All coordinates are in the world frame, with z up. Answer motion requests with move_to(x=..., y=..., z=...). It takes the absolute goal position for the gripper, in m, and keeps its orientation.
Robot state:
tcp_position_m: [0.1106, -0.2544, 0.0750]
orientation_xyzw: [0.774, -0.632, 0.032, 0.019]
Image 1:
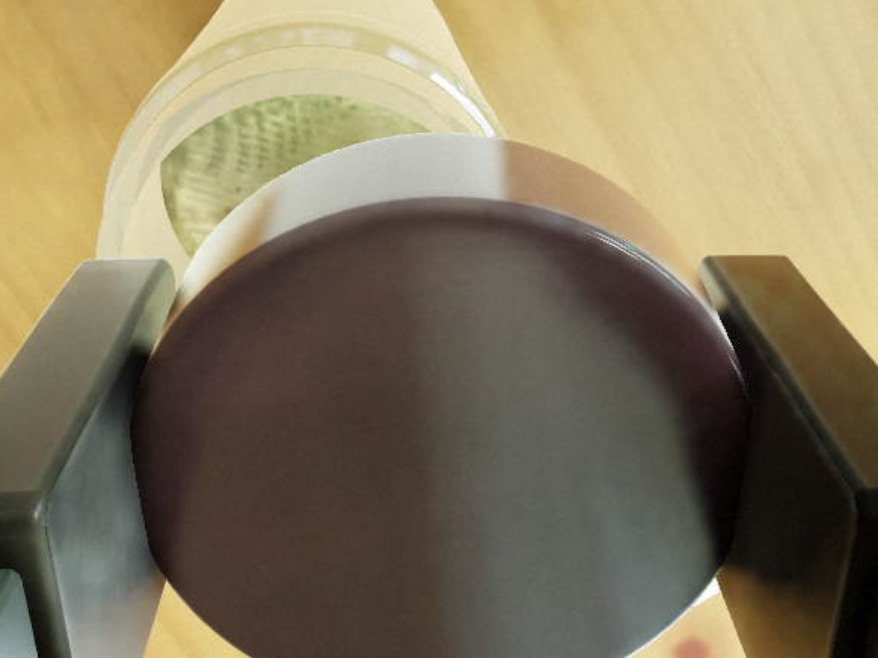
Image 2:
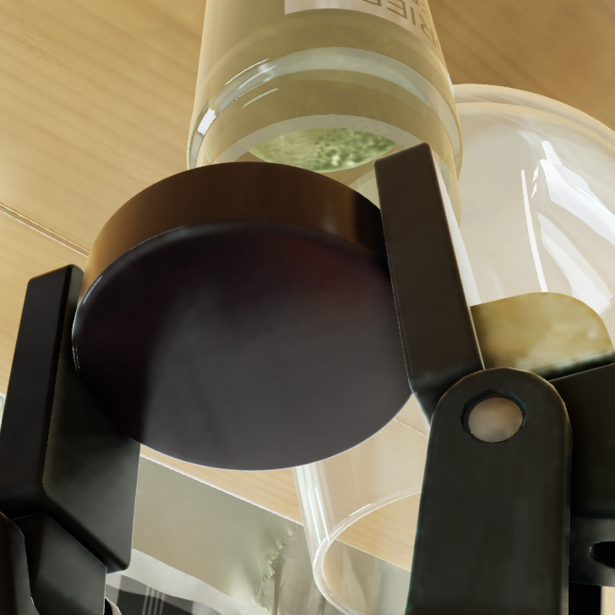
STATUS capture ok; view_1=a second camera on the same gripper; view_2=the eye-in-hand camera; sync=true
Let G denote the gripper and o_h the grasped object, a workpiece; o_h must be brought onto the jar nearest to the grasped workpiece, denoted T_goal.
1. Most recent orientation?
[0.774, -0.632, 0.032, 0.019]

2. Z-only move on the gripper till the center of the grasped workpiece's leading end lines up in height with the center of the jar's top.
move_to(x=0.1106, y=-0.2544, z=0.0602)

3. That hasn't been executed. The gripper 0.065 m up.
move_to(x=0.1106, y=-0.2544, z=0.1400)
